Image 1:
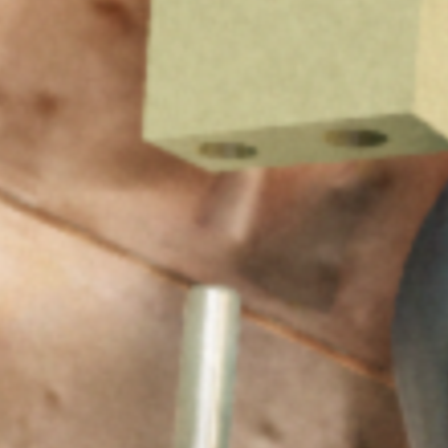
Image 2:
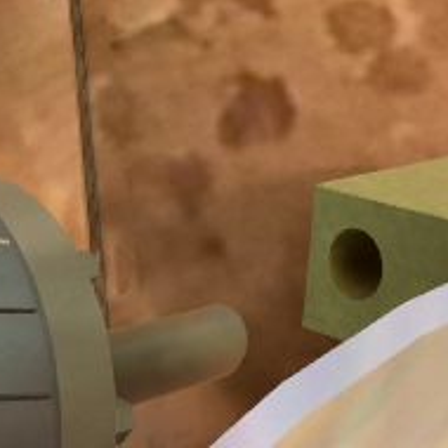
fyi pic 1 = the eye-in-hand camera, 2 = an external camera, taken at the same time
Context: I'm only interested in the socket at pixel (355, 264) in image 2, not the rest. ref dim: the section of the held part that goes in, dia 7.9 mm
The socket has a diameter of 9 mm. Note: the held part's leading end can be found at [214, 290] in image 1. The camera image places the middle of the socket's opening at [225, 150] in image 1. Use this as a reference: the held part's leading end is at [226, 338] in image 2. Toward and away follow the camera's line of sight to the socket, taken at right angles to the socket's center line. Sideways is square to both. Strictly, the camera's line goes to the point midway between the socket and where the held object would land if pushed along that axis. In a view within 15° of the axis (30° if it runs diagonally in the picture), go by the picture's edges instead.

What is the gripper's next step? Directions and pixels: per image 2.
Tilt the held part's back end 3° down in the image and 3° farther from the camera, pivoting on its leading end. Move the held part 3.5 mm up in the image and 6.0 mm closer to the camera. Then guide it straight in.
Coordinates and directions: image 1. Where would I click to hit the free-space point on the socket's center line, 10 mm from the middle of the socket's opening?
[220, 223]
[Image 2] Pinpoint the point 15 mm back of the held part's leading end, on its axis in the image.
[124, 366]
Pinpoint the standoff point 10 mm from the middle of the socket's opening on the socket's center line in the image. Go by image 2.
[303, 280]
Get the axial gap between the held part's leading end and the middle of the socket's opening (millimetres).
18.3
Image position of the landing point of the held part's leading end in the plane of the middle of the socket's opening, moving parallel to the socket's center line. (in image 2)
[329, 302]
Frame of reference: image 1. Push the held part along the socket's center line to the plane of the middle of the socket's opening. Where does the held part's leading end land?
[222, 163]
